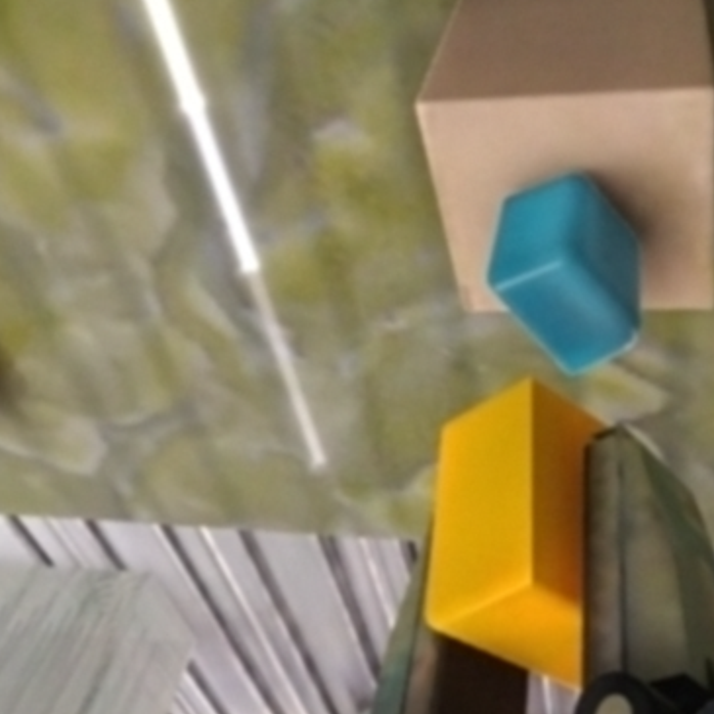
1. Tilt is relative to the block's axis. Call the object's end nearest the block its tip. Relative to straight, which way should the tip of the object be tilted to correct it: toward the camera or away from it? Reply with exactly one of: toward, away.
away
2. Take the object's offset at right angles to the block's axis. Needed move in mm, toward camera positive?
-1.6 mm
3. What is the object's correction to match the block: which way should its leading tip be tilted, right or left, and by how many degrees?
Right, 6.3 degrees
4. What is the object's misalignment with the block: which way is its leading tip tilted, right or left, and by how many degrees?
Left, 6.3 degrees
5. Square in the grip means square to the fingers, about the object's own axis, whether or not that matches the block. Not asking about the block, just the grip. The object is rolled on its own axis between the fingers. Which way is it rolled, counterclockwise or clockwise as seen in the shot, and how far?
Counterclockwise, 6.2°
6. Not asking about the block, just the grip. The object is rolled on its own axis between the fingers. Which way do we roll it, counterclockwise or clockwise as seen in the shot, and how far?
Clockwise, 6.2°
